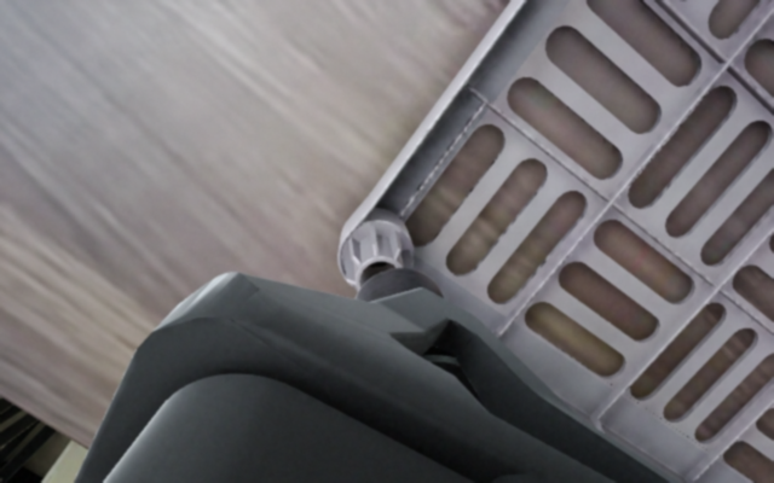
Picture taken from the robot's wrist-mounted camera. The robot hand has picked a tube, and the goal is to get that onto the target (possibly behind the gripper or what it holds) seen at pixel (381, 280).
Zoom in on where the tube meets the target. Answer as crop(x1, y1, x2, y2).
crop(300, 210, 460, 370)
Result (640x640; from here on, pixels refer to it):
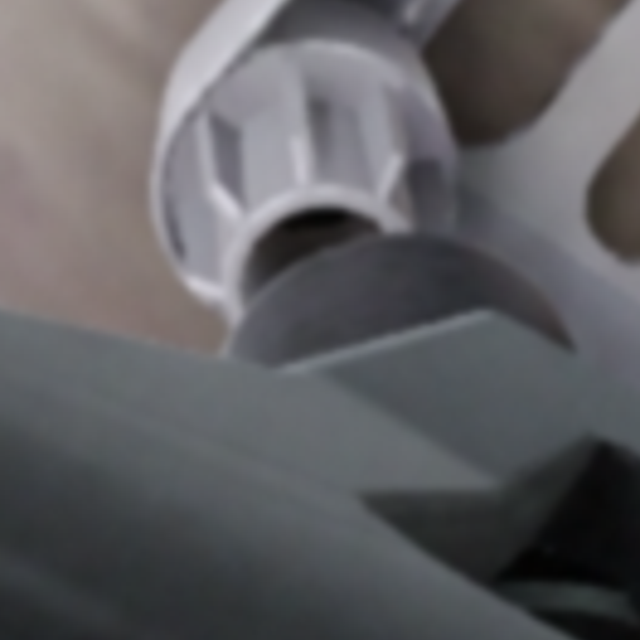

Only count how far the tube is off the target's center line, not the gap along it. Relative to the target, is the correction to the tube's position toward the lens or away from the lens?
Toward the lens

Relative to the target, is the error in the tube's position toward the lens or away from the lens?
Away from the lens

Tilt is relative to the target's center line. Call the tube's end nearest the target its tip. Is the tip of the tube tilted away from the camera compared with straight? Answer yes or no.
no

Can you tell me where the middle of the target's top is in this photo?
(327,284)

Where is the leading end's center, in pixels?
(392,381)

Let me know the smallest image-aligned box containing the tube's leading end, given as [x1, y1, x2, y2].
[213, 221, 568, 531]

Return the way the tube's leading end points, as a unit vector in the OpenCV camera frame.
[-0.11, -0.41, 0.91]

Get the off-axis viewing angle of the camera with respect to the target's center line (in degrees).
22

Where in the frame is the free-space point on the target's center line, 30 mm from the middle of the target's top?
(367,482)

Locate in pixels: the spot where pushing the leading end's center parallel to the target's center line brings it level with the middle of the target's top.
(369,292)
